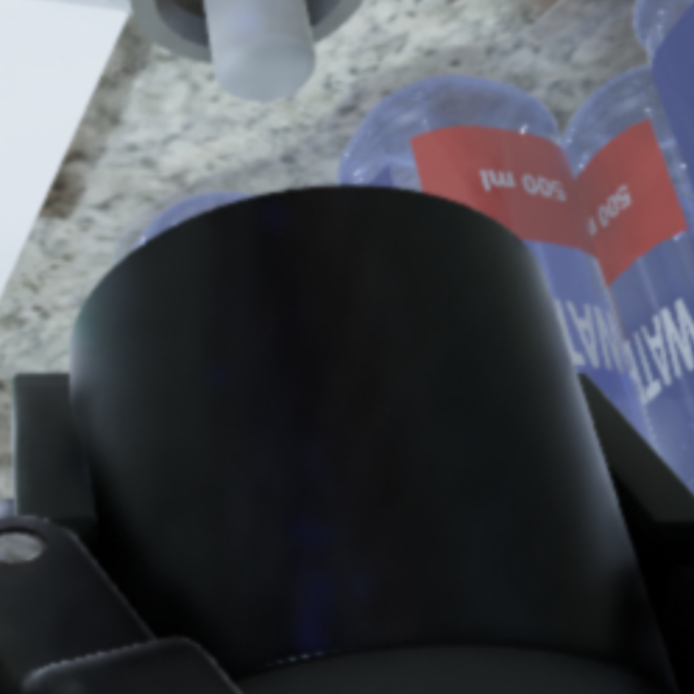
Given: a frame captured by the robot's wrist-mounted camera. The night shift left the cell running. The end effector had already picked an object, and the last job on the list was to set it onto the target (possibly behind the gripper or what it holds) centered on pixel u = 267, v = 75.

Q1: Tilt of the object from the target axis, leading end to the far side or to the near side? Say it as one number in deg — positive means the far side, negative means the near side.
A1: +8
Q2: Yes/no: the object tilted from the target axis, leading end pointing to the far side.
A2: Yes
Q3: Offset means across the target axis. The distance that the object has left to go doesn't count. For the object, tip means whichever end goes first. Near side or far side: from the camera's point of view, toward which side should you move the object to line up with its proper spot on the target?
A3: Near side
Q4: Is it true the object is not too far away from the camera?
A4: No
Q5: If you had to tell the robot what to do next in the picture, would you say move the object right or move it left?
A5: I'd say move it right.
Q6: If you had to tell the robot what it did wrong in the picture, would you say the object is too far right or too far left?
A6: I'd say it's too far left.
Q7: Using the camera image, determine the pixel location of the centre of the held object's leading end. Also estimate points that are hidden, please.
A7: (306, 344)
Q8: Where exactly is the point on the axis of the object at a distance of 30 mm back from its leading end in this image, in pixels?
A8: (352, 601)
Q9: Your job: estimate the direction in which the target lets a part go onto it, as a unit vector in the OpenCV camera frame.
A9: [-0.06, -0.83, 0.55]
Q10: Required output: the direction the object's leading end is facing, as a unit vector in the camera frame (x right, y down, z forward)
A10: [-0.04, -0.75, 0.66]
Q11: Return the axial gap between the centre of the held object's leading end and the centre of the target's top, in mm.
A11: 33.2 mm
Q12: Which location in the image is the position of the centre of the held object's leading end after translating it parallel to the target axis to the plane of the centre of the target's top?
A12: (264, 101)
